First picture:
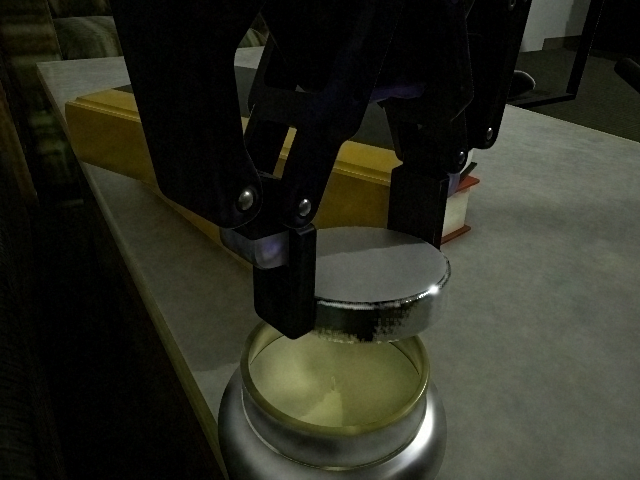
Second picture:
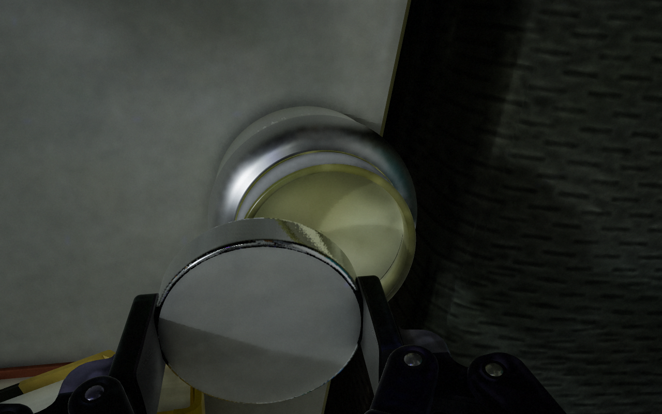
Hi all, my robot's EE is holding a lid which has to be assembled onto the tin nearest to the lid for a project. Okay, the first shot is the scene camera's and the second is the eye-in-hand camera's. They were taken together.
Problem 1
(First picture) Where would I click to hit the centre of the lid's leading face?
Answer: (357, 292)

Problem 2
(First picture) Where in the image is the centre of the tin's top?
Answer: (334, 352)

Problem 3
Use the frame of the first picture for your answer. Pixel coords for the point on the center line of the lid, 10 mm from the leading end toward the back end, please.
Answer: (358, 267)

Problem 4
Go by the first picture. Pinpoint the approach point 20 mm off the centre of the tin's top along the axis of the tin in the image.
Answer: (337, 303)

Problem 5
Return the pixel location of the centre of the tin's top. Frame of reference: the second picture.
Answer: (328, 252)

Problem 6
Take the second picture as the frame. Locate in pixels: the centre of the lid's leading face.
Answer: (261, 302)

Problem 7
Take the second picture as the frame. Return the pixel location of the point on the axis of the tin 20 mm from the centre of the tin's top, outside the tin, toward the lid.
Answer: (341, 282)

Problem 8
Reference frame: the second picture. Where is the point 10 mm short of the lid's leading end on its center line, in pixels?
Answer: (262, 323)

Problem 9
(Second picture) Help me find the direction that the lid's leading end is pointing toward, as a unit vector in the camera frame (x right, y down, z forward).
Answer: [-0.12, -0.48, 0.87]

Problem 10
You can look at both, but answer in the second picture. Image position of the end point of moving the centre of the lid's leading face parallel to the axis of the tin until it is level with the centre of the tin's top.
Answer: (260, 293)

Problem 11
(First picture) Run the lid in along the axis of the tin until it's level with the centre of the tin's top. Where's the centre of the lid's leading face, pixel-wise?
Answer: (356, 304)

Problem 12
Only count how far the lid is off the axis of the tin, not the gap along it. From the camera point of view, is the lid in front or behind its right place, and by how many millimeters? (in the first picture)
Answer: Behind, 26 mm

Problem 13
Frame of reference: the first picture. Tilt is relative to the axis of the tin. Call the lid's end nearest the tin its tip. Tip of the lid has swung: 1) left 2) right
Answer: 2

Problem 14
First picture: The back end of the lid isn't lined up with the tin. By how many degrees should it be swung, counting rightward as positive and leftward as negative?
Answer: +2°

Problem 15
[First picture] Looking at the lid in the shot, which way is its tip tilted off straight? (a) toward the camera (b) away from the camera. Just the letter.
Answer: a

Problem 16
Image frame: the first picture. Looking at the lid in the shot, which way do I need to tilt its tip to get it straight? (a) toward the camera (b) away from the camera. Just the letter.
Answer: b
